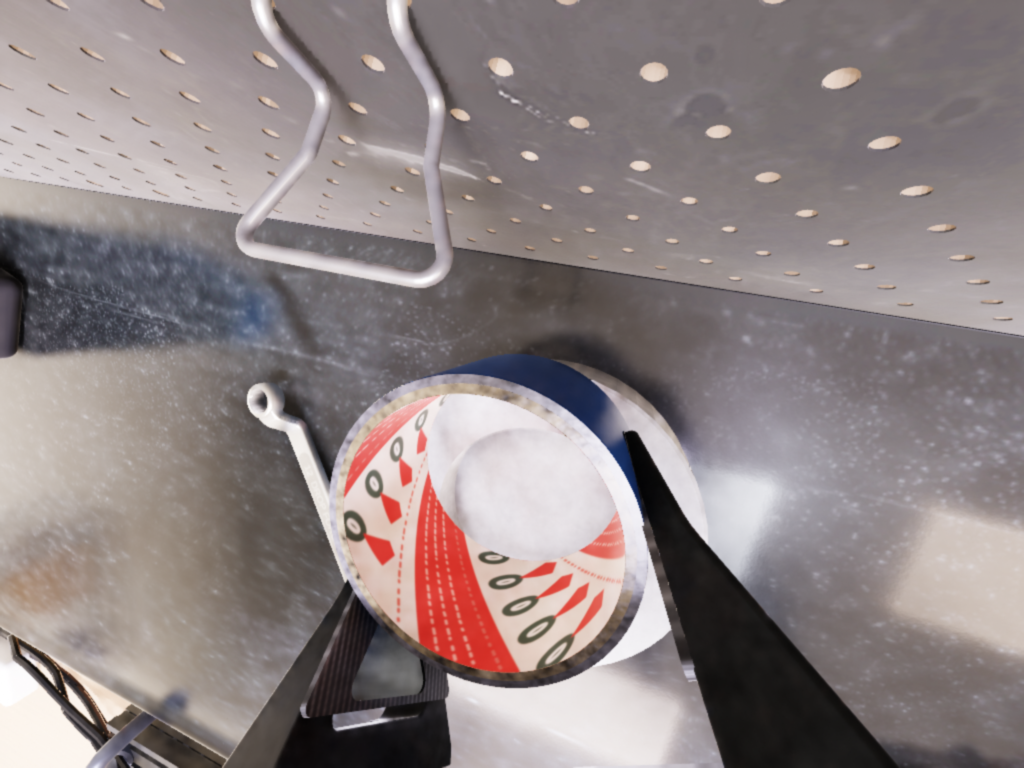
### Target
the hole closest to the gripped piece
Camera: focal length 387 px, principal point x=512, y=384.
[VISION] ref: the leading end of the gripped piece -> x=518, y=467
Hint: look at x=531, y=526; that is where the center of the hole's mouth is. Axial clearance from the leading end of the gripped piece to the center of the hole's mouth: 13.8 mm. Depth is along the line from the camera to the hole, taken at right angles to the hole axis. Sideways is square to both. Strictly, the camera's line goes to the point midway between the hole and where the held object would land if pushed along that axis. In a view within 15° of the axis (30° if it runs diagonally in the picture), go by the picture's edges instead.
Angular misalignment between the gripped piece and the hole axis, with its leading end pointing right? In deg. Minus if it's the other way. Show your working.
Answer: Leading end at x=518, y=467
30 mm back along its center line: x=493, y=506
If it were straight, that would be at x=492, y=506
The difference has a component of 0.6 px right
At about 3.44 px/mm, that's 0.6 / 3.44 = 0.2 mm
Its back end leans asin(0.2 / 30) = 0° that way
=> 0
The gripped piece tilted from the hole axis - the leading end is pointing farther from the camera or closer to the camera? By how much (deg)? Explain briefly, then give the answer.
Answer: Leading end at x=518, y=467
30 mm back along its center line: x=493, y=506
If it were straight, that would be at x=492, y=506
The difference has a component of 0.7 px closer to the camera
At about 3.0 px/mm, that's 0.7 / 3.0 = 0.2 mm
Its back end leans asin(0.2 / 30) = 0° that way
=> 0°
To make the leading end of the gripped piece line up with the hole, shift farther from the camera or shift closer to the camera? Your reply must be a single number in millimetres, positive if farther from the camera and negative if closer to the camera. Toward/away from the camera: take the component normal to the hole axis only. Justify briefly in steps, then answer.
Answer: Leading end at x=518, y=467, hole at x=531, y=526
Gap along the axis ≈ 13.8 mm
Pushed straight in, it lands at x=527, y=454
Its miss has a component of 60.2 px closer to the camera
Scale that way ≈ 2.21 px/mm
Offset = 60.2 / 2.21 = 27.2 mm
=> 27.2
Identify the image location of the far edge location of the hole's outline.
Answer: x=490, y=599
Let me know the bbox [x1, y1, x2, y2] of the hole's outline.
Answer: [438, 427, 638, 618]
